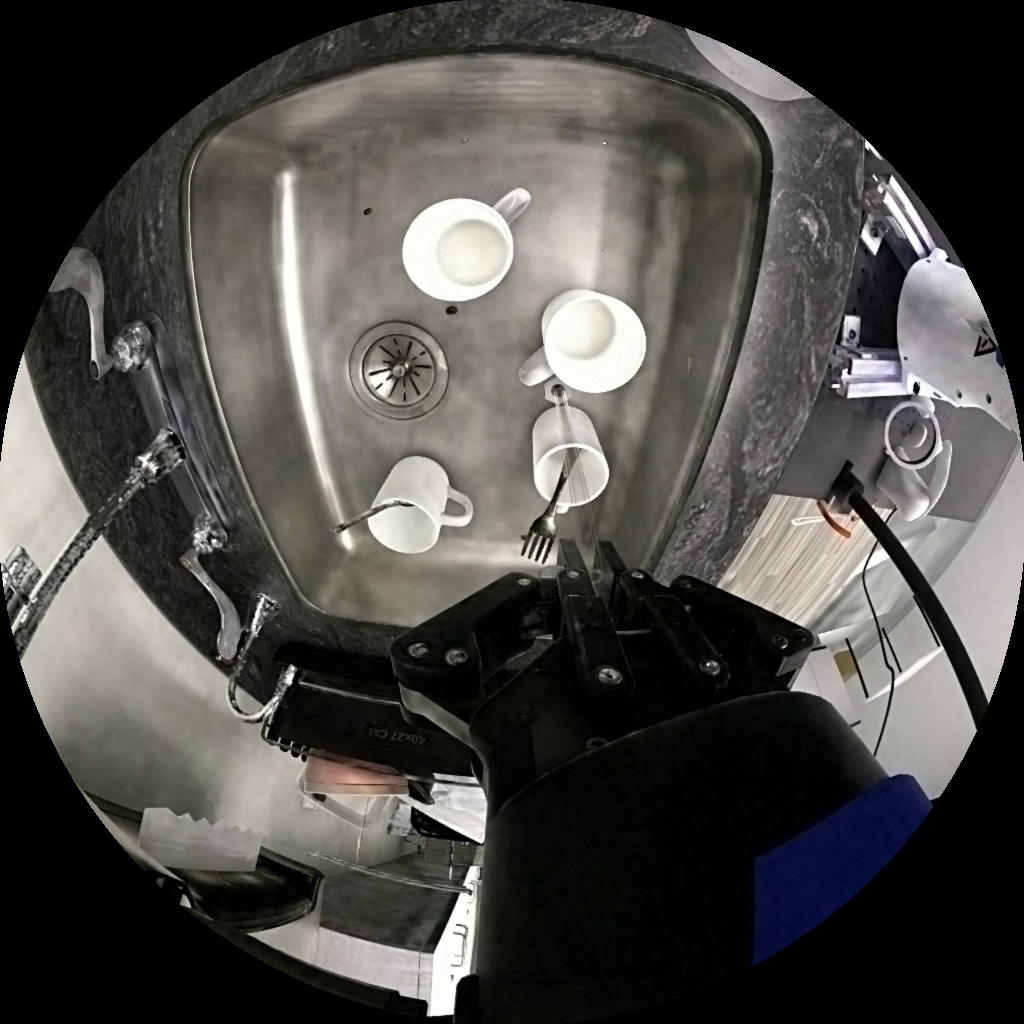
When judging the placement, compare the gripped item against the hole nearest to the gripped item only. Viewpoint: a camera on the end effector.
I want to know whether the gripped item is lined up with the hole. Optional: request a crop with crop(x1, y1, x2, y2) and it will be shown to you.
crop(510, 340, 610, 440)
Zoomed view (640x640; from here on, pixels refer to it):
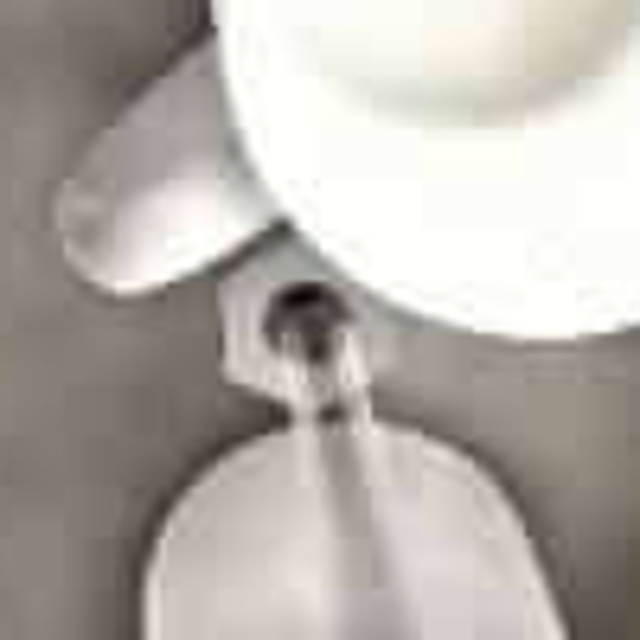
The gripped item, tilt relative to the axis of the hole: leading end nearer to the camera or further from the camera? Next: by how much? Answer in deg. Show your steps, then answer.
If it were straight, the gripped item would be seen about 21° from end-on
It's seen about 22° from end-on
Its rear end leans 22 - 21 = 1° further from the camera, so its leading end points nearer to the camera
Answer: nearer, 1°
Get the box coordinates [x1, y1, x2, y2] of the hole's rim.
[262, 282, 353, 366]
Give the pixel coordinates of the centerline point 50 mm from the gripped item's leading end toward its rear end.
[347, 488]
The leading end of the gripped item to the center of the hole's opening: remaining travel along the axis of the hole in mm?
Unclear at this size: roughly 0 to 30 mm. A closer look would help.
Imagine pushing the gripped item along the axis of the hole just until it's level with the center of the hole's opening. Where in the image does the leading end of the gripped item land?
[314, 336]
